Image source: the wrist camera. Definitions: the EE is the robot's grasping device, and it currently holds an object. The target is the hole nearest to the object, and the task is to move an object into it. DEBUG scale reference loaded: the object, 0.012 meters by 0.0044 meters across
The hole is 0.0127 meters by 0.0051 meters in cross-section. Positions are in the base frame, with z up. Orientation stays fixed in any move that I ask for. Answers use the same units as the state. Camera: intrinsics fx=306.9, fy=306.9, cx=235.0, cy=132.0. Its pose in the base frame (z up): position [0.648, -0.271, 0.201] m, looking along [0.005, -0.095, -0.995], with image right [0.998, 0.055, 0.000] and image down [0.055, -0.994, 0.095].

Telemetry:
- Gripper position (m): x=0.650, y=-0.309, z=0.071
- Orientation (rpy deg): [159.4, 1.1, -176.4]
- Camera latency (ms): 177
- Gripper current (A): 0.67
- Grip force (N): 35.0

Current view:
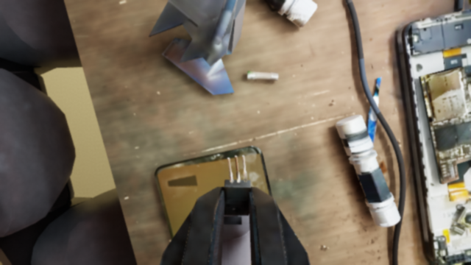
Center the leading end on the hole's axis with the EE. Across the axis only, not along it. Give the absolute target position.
x=0.646, y=-0.309, z=0.071

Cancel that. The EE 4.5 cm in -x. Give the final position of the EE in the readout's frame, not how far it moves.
x=0.605, y=-0.309, z=0.071
